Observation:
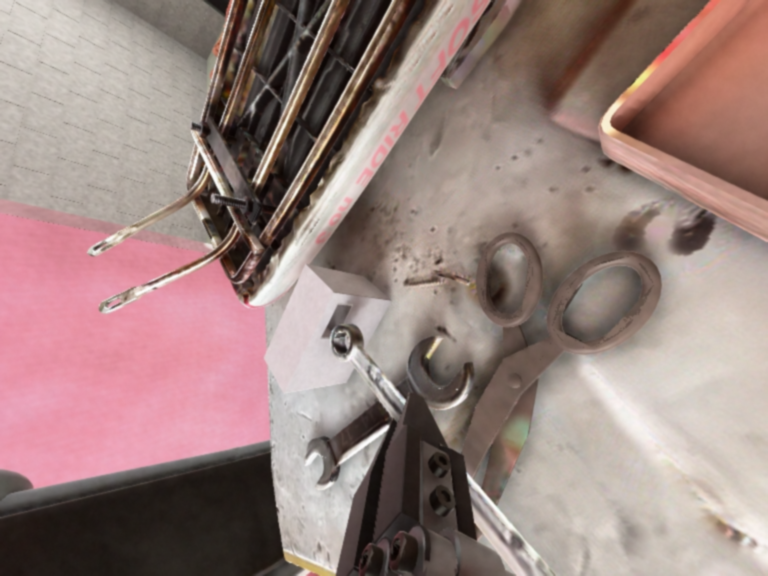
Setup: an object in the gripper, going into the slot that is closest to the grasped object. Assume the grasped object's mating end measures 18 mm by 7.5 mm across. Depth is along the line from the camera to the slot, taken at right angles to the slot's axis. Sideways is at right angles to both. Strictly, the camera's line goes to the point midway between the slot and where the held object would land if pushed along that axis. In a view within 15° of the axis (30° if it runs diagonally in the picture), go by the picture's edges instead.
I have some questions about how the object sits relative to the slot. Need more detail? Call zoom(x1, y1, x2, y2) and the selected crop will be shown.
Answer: zoom(280, 280, 440, 440)
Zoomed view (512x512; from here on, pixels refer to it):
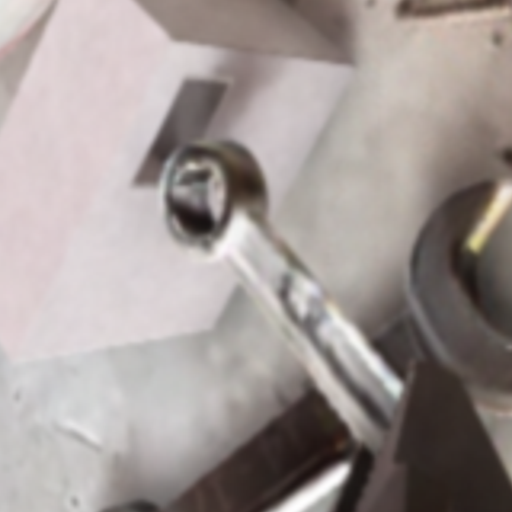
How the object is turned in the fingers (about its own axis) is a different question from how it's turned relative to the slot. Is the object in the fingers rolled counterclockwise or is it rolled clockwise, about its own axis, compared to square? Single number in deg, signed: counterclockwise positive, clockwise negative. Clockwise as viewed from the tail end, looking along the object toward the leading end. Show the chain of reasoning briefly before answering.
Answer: Across its leading end, its midline runs from (172, 186) to (194, 137)
Square in the fingers, that would run from (170, 186) to (196, 137)
So it's rolled about 6° counterclockwise
So: 6
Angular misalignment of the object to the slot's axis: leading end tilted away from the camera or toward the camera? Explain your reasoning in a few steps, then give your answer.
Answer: If it were straight, the object would be seen about 52° from end-on
It's seen about 54° from end-on
Its tail end leans 54 - 52 = 2° away from the camera, so its leading end points toward the camera
So: toward
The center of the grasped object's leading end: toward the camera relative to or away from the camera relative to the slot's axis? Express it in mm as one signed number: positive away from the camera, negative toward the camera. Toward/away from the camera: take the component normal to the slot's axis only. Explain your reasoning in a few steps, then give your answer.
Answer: Leading end at (183, 162), slot at (181, 133)
Gap along the axis ≈ 4.2 mm
Pushed straight in, it lands at (170, 147)
Its miss has a component of 2.7 px away from the camera
Scale that way ≈ 3.85 px/mm
Offset = 2.7 / 3.85 = 0.7 mm
So: 0.7
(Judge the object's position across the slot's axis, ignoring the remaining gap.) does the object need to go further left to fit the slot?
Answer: no
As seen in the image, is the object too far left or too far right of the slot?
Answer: Too far left
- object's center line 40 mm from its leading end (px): (335, 346)
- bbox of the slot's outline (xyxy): [132, 78, 230, 184]
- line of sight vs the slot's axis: 51°
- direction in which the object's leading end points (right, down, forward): [-0.61, -0.54, 0.58]
